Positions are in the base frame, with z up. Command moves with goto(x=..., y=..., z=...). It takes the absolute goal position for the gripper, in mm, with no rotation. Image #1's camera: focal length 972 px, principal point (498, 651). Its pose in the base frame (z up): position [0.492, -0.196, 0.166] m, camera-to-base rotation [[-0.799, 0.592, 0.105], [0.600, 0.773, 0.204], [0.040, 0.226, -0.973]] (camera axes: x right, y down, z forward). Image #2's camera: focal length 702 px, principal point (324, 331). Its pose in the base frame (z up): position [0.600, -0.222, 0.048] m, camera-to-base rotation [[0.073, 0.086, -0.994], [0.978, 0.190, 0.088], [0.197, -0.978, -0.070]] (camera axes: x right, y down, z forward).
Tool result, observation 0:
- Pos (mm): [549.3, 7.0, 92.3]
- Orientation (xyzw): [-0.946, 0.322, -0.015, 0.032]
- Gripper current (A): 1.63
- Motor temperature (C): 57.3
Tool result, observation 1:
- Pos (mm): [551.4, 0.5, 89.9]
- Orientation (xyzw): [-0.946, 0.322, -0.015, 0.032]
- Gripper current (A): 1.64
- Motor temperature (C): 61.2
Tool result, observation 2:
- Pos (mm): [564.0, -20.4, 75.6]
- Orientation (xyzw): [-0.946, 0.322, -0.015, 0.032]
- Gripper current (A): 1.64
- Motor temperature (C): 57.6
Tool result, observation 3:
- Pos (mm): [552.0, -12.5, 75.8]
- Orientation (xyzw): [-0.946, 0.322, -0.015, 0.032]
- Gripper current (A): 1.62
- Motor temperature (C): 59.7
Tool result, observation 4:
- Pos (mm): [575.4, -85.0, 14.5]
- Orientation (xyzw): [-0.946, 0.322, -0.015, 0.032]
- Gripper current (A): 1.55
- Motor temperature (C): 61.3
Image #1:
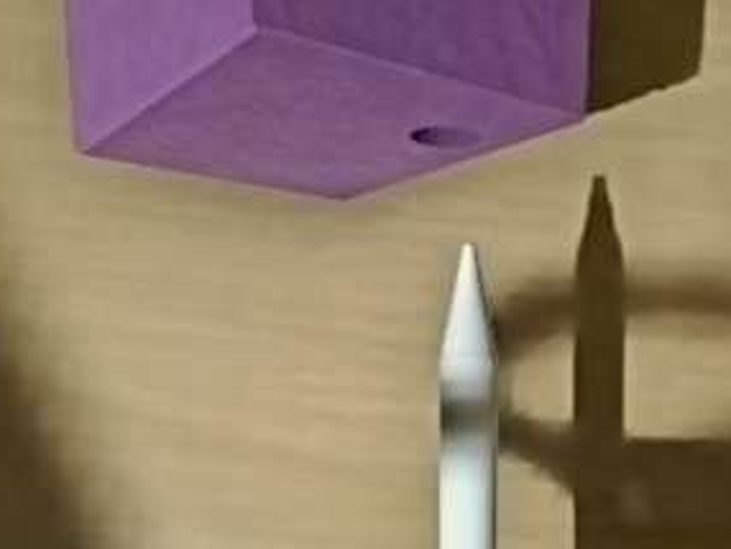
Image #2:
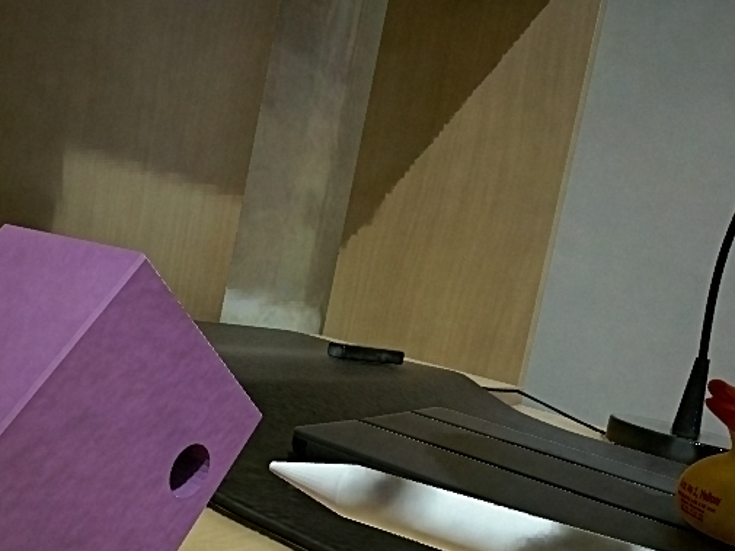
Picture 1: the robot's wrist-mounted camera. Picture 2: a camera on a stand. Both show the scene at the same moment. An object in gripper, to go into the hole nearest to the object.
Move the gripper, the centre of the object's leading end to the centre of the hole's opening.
goto(x=568.6, y=-99.6, z=9.0)
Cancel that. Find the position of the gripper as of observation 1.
[551.4, 0.5, 89.9]
